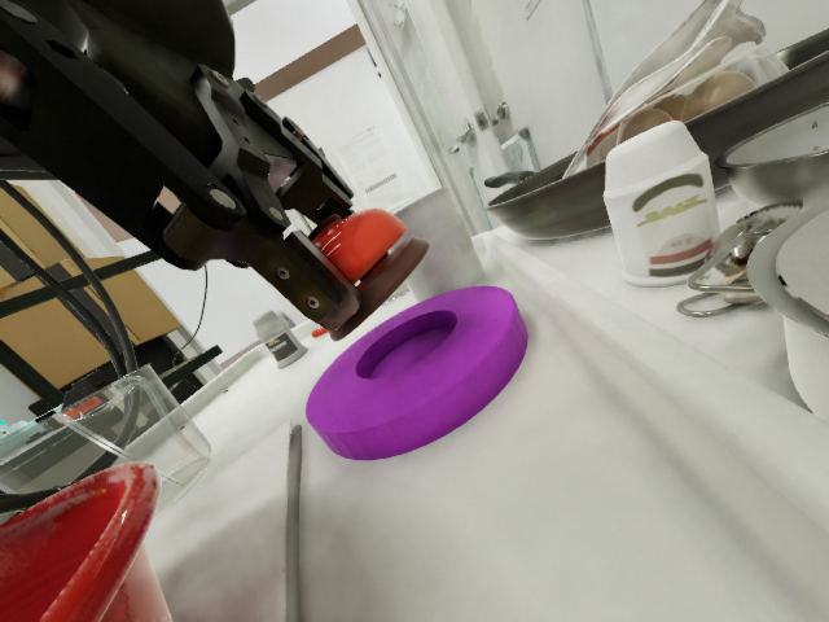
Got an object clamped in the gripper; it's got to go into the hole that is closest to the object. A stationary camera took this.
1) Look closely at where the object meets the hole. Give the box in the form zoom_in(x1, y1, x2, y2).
zoom_in(220, 150, 600, 530)
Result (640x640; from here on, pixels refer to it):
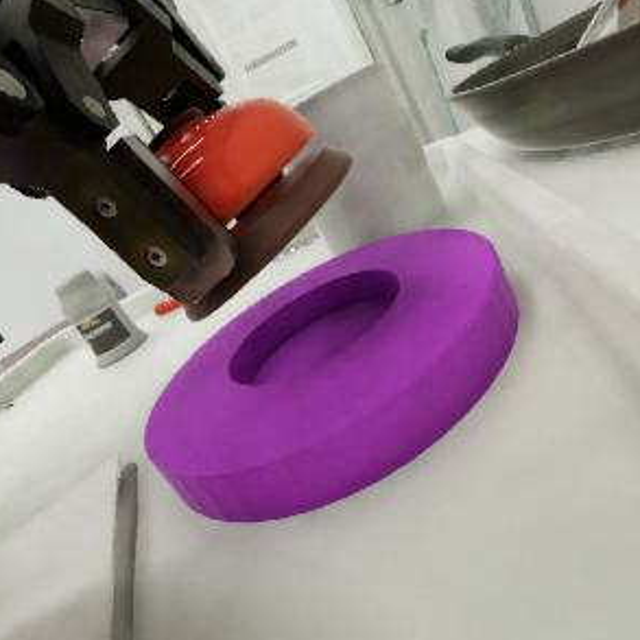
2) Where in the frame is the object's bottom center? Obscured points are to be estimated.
(273, 239)
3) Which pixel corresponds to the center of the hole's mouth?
(311, 321)
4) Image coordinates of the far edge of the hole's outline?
(298, 296)
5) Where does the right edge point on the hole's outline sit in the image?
(393, 273)
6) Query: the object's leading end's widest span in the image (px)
230
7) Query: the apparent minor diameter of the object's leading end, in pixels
27
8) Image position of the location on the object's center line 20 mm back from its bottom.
(226, 194)
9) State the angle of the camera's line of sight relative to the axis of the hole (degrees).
69
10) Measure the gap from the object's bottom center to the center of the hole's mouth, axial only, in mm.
38
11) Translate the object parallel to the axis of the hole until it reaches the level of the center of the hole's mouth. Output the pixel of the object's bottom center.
(328, 335)
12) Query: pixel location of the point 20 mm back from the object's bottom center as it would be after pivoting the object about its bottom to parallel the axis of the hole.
(240, 183)
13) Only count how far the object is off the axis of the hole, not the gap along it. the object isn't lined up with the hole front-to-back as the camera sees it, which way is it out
forward, toward the camera
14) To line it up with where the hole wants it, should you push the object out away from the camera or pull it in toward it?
Push out
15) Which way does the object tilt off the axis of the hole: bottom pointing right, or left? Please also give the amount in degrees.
16° right
